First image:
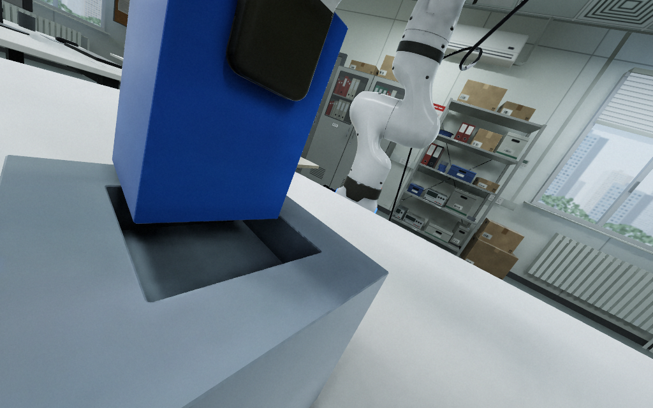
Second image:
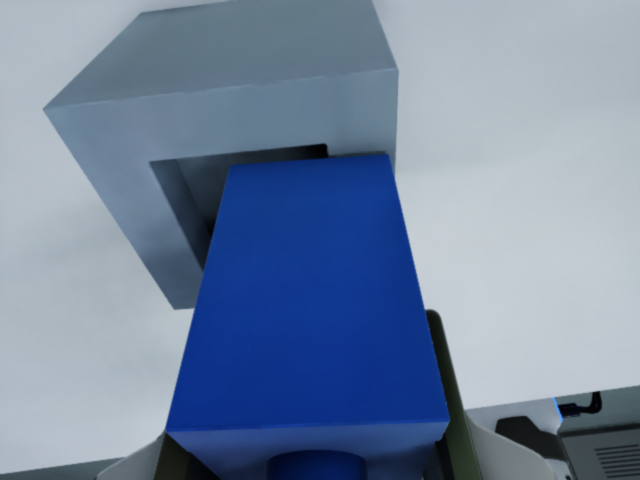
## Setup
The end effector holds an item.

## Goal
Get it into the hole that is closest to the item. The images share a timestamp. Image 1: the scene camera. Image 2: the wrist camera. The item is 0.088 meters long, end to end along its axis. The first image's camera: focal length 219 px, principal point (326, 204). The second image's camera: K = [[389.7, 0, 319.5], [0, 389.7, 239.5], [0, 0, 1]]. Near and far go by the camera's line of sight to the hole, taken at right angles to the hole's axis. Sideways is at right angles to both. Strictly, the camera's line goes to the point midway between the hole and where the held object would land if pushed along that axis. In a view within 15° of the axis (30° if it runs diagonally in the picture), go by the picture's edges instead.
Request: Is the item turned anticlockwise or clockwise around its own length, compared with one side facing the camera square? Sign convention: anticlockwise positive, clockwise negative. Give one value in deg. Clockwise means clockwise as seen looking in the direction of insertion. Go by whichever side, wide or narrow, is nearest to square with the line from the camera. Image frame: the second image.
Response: 5

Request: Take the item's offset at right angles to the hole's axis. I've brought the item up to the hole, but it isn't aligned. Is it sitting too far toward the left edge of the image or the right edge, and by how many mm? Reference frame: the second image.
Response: The right edge, 18.8 mm

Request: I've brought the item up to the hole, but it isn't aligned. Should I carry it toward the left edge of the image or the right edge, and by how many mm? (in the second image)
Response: The left edge, 18.8 mm

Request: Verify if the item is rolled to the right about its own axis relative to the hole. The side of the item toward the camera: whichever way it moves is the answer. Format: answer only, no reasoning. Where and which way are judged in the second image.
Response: Yes

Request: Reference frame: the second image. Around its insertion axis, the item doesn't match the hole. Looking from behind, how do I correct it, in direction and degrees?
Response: Counter-clockwise by 2°

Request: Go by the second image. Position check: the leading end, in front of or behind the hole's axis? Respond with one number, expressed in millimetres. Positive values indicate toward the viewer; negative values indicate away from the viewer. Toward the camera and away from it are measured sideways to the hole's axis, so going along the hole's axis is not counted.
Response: 5.0

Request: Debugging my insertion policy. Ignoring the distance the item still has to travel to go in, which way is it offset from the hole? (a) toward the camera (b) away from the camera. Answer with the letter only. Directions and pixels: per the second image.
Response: a

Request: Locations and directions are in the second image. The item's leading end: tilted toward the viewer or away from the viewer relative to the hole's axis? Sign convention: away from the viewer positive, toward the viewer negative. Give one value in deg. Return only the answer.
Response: -1
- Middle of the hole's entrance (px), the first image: (222, 221)
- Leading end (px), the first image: (199, 191)
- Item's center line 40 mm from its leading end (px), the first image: (226, 82)
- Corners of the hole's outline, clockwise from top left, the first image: (104, 185), (251, 190), (322, 251), (147, 303)
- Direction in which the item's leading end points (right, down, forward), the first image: [-0.38, 0.88, 0.28]
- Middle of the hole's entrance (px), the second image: (256, 220)
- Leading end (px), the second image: (315, 217)
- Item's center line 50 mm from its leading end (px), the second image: (315, 367)
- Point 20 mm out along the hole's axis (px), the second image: (249, 266)
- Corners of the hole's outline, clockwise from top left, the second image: (147, 161), (327, 143), (340, 265), (204, 276)
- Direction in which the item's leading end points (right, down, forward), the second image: [-0.01, -0.73, 0.68]
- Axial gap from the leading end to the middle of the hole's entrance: 1.9 mm
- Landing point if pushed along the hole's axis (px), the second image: (315, 213)
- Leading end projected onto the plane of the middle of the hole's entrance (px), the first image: (198, 195)
